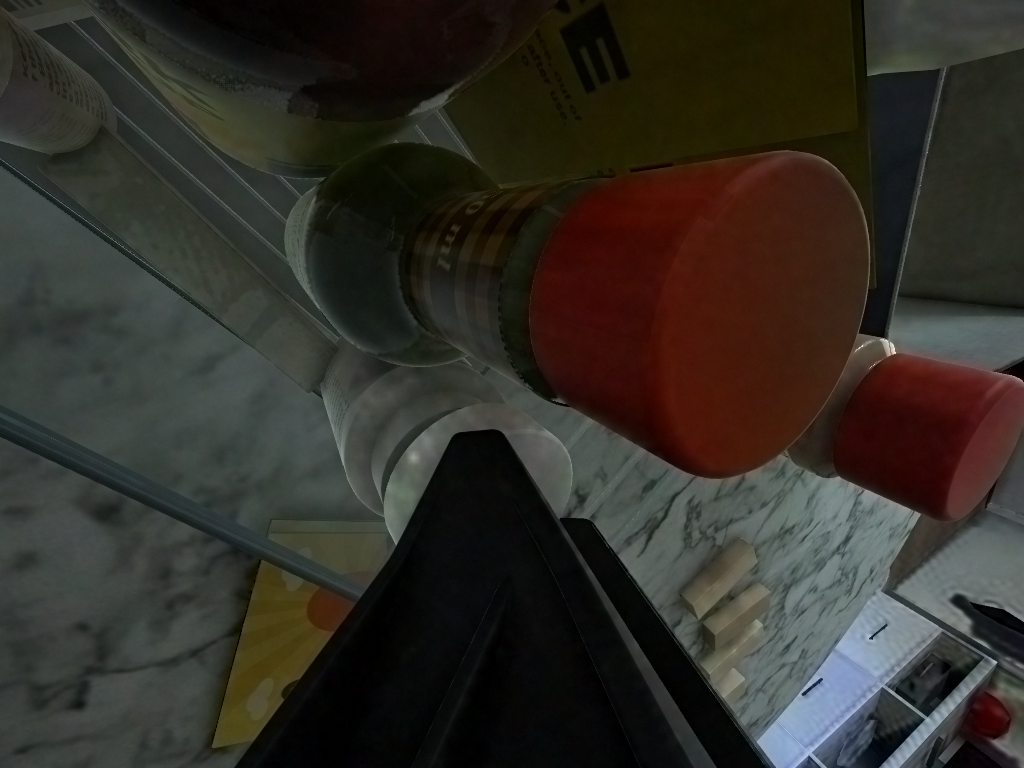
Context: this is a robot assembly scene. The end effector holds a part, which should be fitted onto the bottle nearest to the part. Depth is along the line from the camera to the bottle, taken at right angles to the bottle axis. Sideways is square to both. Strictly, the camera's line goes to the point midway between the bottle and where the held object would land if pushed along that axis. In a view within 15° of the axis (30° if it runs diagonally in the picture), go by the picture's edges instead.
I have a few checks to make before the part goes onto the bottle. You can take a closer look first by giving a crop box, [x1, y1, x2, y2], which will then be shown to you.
[290, 320, 590, 620]
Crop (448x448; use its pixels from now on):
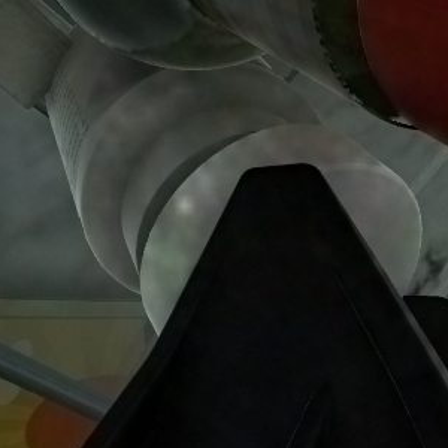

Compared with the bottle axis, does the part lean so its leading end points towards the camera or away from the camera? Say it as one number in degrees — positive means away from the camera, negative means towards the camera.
-9

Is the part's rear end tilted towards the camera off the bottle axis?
no

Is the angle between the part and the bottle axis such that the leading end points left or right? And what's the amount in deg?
1° left

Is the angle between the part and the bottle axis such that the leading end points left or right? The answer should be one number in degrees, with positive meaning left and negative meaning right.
1
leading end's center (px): [268, 241]
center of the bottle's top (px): [249, 234]
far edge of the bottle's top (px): [299, 301]
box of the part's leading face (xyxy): [138, 123, 375, 348]
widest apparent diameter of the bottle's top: 227 px
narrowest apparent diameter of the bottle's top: 178 px
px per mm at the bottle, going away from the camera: 4.4
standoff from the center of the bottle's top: 5.0 mm
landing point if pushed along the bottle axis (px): [258, 228]
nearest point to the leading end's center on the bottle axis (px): [258, 247]
